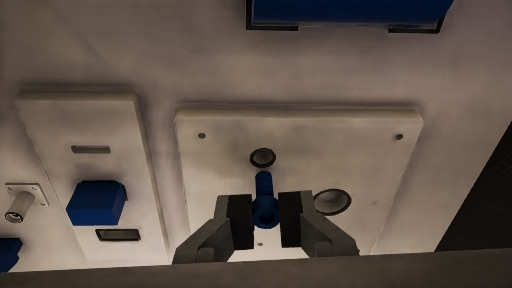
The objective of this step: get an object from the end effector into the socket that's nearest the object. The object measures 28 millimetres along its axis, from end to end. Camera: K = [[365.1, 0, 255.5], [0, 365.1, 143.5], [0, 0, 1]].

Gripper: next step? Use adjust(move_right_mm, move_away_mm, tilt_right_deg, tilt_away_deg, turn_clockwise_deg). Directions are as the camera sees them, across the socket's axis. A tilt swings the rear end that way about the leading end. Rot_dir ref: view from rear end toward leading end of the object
adjust(0.2, -9.8, 0, 6, 0)
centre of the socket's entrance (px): (262, 158)
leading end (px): (263, 177)
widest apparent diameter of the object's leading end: 17 px
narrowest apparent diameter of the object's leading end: 13 px
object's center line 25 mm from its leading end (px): (266, 213)
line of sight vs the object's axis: 39°
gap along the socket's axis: 3 mm
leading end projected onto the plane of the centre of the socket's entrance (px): (263, 173)
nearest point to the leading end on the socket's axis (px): (263, 162)
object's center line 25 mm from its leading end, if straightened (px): (266, 218)
